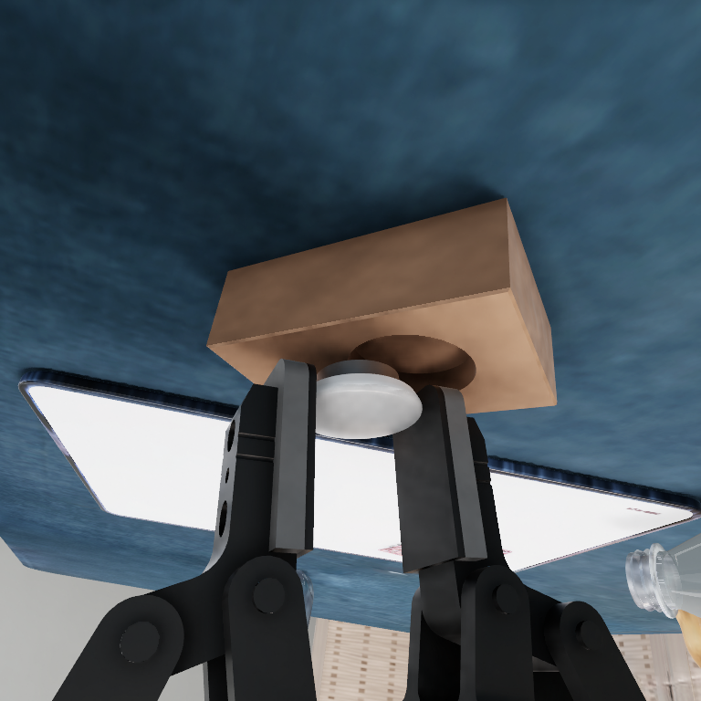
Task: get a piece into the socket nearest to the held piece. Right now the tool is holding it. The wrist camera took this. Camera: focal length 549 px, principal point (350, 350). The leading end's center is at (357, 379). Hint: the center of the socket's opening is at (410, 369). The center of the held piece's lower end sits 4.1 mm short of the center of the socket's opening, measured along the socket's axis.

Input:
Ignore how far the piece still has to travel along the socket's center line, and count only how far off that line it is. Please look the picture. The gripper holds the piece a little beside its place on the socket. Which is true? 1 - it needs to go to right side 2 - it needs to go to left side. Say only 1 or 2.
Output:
1
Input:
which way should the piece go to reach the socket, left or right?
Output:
right
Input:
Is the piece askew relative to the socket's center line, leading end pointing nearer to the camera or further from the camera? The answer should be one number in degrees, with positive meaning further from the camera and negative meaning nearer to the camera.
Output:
-0.9
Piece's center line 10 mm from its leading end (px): (358, 420)
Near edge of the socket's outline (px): (416, 335)
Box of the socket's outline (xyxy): [347, 334, 476, 398]
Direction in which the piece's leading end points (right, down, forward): [-0.02, -0.87, 0.50]
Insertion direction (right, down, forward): [0.12, -0.85, 0.51]
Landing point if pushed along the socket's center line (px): (359, 364)
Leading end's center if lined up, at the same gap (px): (409, 385)
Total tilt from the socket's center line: 7.6 degrees
